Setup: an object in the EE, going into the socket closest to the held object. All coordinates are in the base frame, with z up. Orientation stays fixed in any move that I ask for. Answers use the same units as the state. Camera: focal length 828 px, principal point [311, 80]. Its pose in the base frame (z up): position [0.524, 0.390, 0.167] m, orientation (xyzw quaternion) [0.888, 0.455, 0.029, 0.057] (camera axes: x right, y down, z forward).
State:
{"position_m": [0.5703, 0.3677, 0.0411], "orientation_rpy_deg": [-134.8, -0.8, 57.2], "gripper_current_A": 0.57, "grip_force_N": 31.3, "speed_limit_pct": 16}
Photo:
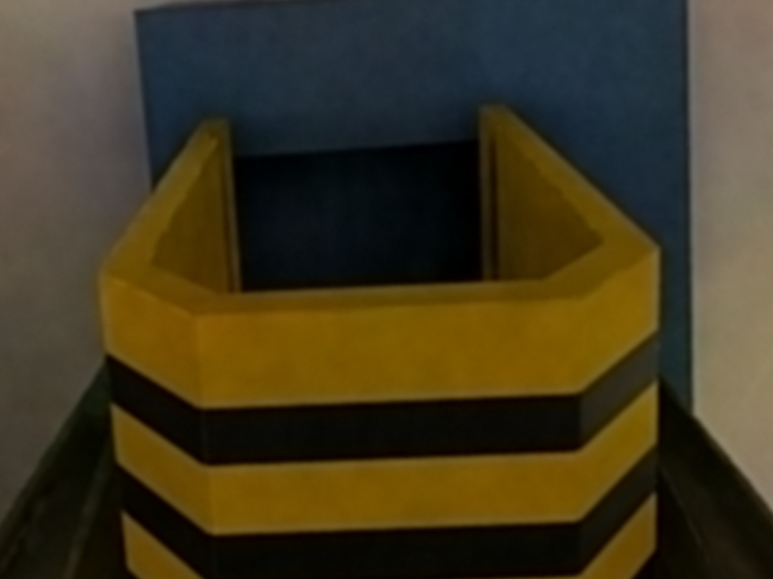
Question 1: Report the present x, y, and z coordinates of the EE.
[0.5703, 0.3677, 0.0411]
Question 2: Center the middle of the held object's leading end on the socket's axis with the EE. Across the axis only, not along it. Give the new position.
[0.5781, 0.3635, 0.0411]
